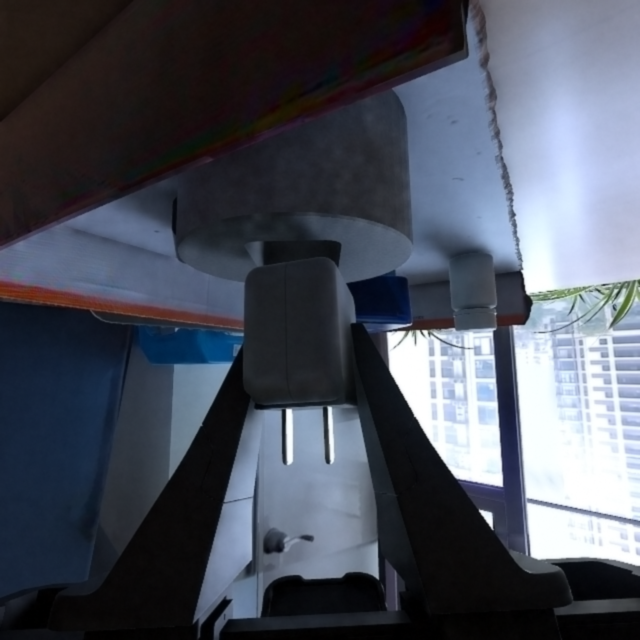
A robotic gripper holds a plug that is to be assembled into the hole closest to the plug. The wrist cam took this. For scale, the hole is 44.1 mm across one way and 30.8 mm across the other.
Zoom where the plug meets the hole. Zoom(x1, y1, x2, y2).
zoom(140, 180, 520, 560)
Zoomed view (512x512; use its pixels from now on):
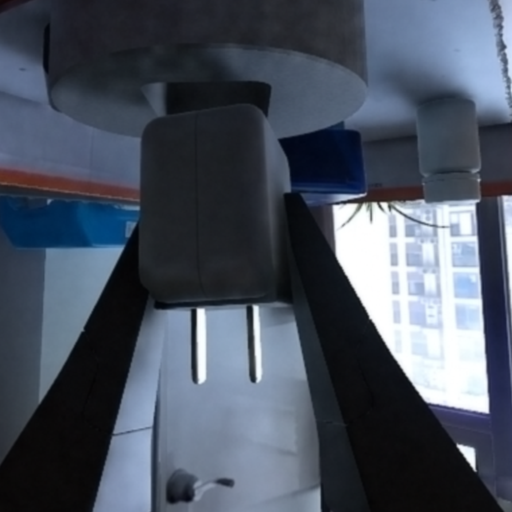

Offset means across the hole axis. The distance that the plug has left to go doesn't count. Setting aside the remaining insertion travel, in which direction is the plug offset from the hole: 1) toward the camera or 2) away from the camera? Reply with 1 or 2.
1

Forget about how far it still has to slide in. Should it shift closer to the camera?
No

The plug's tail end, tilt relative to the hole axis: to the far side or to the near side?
near side

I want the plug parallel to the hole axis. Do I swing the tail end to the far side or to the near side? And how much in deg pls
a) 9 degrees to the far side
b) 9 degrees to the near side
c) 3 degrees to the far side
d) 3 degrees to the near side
a

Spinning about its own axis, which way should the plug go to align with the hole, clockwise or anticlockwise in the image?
It should go clockwise.

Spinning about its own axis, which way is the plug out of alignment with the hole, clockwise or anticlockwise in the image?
It's out anticlockwise.

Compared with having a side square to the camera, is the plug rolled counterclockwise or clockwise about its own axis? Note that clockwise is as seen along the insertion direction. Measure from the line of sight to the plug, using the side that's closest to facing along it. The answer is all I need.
counterclockwise

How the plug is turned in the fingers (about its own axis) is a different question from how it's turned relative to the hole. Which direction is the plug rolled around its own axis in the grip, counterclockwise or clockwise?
counterclockwise

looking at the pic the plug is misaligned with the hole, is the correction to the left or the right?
to the left

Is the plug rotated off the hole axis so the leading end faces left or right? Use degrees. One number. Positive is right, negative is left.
-1

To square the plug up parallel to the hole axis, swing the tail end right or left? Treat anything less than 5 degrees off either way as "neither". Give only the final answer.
neither

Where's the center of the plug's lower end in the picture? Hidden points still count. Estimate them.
(222, 134)

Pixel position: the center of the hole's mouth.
(211, 110)

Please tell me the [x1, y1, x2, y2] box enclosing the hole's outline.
[136, 80, 272, 131]

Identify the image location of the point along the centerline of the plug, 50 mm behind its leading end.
(229, 340)

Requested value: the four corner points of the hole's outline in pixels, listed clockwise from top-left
(136, 83), (272, 80), (265, 129), (168, 131)

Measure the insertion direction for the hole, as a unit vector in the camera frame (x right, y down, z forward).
[-0.02, -0.99, 0.13]

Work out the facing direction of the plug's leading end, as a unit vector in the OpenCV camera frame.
[-0.04, -0.96, 0.28]

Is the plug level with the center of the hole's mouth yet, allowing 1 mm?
no

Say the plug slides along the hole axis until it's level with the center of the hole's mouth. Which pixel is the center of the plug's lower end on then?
(221, 102)

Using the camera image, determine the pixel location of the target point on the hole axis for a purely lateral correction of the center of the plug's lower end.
(211, 140)
